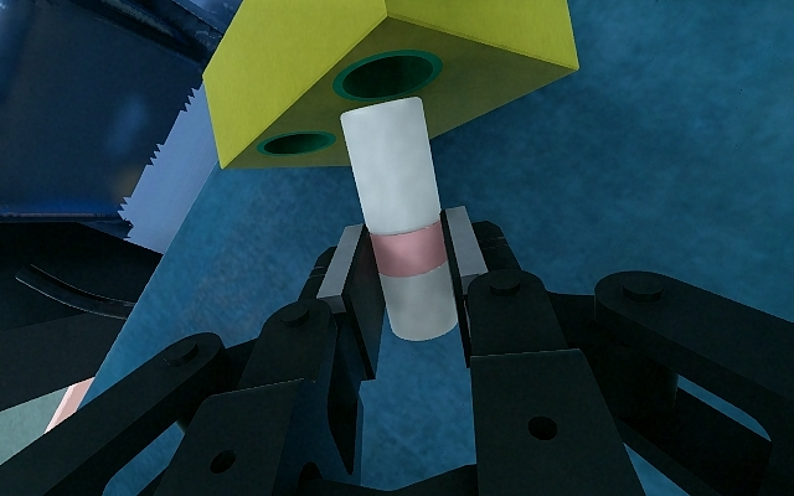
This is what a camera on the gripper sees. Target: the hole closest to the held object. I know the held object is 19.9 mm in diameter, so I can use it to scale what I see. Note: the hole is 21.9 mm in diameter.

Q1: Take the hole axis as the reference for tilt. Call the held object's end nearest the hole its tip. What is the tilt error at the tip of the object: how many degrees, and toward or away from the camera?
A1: 17° toward the camera

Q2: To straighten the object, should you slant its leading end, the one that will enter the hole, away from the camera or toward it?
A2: away

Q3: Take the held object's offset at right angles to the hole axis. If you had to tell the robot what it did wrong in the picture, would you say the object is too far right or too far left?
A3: I'd say it's too far left.

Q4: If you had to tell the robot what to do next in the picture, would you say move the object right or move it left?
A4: I'd say move it right.
